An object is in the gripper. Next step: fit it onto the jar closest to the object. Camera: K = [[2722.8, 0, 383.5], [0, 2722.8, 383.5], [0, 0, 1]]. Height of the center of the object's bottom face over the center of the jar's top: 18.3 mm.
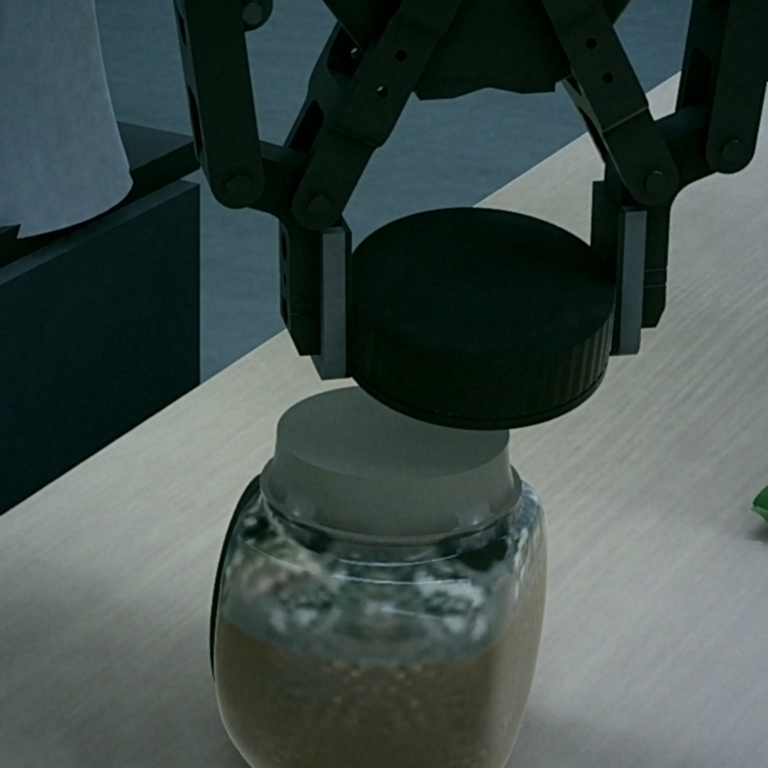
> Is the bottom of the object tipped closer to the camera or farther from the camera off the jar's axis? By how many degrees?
farther, 14°

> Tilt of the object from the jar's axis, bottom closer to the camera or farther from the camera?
farther

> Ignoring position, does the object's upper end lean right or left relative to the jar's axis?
right

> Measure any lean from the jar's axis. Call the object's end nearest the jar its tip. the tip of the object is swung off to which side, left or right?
left

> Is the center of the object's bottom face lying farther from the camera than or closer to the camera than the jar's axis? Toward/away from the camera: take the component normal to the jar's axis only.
farther

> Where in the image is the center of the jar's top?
(393, 430)

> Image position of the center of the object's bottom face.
(473, 348)

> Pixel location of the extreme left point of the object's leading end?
(339, 340)

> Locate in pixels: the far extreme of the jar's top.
(396, 383)

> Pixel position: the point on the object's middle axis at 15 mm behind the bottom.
(478, 296)

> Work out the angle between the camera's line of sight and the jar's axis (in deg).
66°

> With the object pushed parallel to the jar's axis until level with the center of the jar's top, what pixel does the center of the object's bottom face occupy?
(470, 419)

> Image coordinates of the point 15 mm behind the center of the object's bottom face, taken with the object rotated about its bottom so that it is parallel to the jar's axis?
(476, 289)
